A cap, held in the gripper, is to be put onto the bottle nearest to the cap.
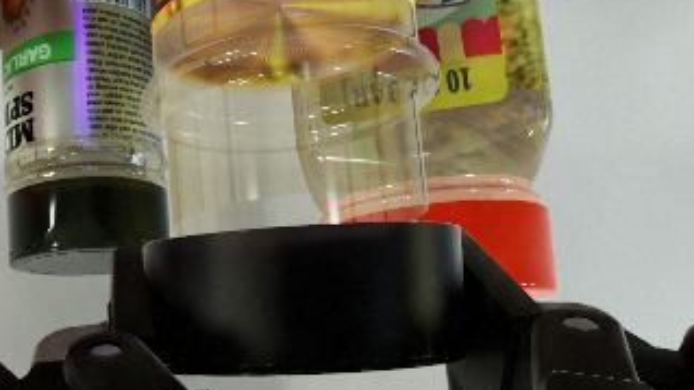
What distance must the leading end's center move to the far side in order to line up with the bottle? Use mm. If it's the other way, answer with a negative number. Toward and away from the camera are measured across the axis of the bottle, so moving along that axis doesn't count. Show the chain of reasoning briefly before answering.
Leading end at [296, 238], bottle at [288, 115]
Gap along the axis ≈ 24.0 mm
Pushed straight on, it lands at [285, 110]
Its miss has a component of 5.9 px to the near side
Scale that way ≈ 1.73 px/mm
Offset = 5.9 / 1.73 = 3.4 mm
Answer: 3.4

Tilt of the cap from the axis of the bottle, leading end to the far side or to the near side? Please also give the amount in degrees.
near side, 7°
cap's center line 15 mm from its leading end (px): [301, 321]
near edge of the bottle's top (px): [283, 62]
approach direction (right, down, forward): [-0.06, -0.99, 0.16]
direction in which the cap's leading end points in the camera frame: [-0.05, -1.00, 0.04]
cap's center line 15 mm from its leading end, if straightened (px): [304, 321]
